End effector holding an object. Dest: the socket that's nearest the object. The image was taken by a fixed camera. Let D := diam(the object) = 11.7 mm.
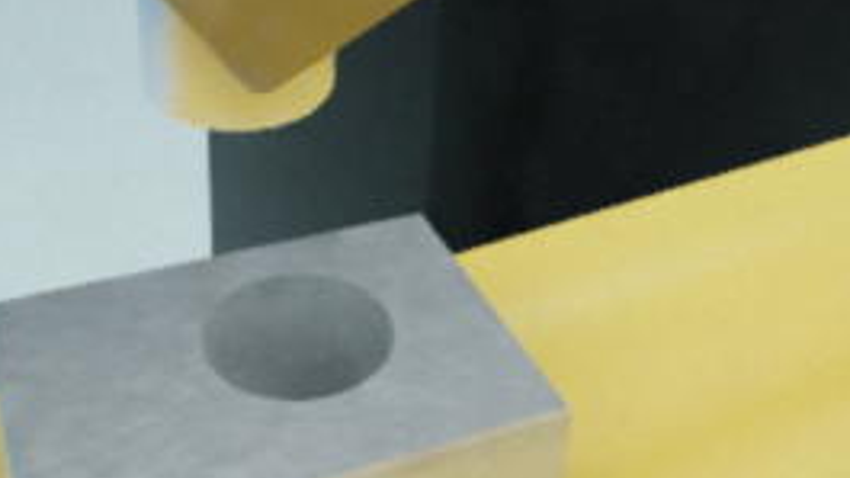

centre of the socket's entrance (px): (298, 332)
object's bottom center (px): (239, 84)
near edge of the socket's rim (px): (301, 400)
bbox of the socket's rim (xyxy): [201, 274, 394, 400]
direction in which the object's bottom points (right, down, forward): [-0.07, 0.88, 0.47]
